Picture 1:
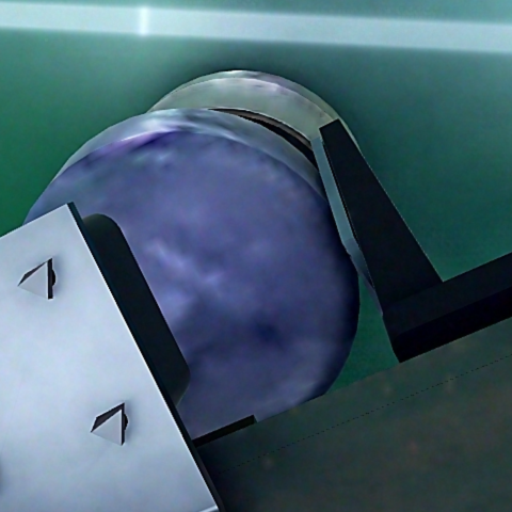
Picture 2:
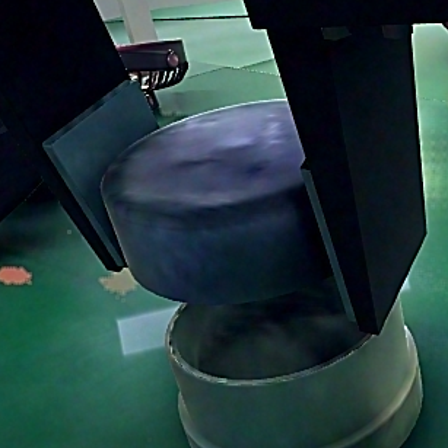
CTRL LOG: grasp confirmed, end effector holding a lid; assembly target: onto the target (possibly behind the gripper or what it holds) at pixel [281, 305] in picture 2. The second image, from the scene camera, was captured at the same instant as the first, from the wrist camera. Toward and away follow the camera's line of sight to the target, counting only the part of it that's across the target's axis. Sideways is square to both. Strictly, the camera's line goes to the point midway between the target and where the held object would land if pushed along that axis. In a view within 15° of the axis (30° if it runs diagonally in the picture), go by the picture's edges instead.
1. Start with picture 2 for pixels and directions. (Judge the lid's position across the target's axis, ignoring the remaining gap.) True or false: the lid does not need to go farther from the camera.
True
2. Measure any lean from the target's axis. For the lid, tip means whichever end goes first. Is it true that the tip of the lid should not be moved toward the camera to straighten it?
No
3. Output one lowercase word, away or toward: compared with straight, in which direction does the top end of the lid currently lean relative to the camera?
toward
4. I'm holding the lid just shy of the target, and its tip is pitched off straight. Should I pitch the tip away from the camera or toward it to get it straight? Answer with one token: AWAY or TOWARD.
TOWARD
